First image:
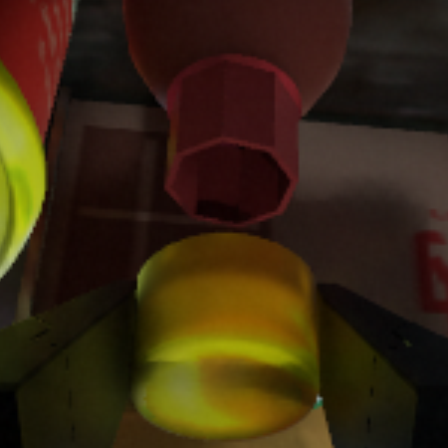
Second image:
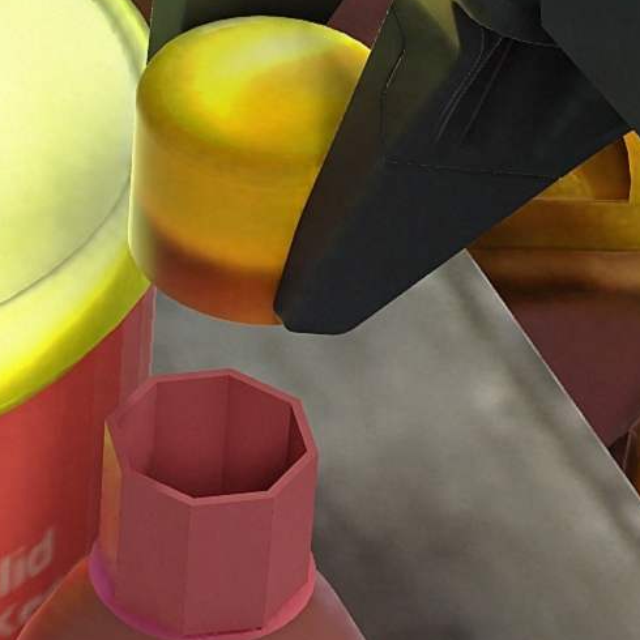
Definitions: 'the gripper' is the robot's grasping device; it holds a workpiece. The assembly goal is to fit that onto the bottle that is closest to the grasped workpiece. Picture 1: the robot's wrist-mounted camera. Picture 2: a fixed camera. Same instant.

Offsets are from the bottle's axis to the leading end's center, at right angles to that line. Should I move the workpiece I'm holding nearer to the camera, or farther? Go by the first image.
I should move it farther.

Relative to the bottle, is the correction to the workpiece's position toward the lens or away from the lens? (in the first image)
Away from the lens
